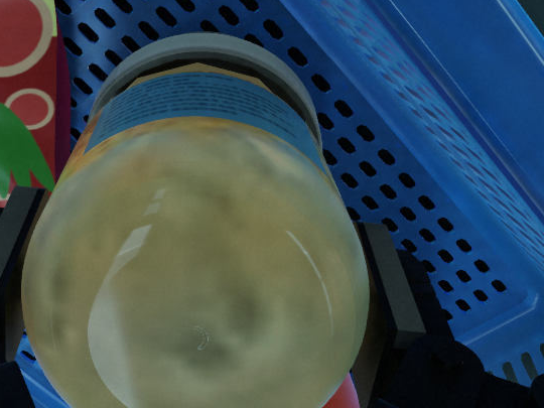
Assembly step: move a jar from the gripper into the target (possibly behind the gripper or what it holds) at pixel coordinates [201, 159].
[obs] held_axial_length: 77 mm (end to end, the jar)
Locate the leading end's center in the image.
[197, 175]

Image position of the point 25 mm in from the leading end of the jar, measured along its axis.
[196, 214]

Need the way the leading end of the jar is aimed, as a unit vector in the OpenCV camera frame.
[0.03, -0.30, 0.95]

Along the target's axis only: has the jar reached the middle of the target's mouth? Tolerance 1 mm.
No

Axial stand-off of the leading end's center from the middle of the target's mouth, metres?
0.0140 m

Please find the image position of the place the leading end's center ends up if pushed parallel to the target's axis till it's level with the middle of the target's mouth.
[199, 149]

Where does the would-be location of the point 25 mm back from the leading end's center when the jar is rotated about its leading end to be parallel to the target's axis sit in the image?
[193, 231]

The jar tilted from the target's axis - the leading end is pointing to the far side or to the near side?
Far side

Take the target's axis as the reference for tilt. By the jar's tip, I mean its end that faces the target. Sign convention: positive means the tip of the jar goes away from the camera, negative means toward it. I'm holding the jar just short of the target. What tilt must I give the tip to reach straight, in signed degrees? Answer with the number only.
-11

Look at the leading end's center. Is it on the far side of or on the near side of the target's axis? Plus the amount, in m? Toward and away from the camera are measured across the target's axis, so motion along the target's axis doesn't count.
0.0033 m to the near side

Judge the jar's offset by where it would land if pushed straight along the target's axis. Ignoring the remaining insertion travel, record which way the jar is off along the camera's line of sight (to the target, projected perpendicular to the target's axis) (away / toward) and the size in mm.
Toward, 3.3 mm
